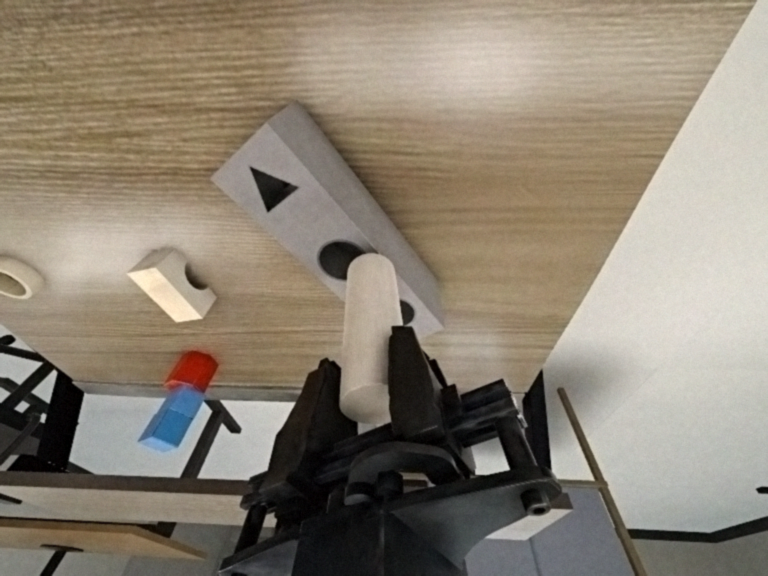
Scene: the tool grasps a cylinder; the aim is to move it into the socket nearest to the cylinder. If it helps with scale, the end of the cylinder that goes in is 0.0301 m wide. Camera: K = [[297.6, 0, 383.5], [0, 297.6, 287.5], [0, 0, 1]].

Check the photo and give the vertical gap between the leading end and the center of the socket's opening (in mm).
9 mm
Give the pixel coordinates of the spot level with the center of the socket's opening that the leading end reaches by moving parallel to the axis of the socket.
(372, 264)
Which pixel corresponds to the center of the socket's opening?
(342, 261)
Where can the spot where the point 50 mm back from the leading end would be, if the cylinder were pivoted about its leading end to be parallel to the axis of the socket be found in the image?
(363, 334)
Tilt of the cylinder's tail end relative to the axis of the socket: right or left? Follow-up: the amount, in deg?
Right, 5°
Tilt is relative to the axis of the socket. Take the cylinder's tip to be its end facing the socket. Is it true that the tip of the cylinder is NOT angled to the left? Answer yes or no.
no
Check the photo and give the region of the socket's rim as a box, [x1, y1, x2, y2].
[319, 241, 366, 279]
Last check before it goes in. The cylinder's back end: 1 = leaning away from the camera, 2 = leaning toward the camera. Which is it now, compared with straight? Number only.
2
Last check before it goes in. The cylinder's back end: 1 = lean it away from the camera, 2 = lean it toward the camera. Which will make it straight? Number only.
1
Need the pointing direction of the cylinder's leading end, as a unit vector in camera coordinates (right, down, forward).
[-0.05, -0.62, 0.78]
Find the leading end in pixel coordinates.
(371, 272)
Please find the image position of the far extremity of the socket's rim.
(340, 279)
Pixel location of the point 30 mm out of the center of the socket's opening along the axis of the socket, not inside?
(335, 292)
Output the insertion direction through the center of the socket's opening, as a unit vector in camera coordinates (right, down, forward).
[0.04, -0.66, 0.75]
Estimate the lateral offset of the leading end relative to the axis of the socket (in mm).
19 mm
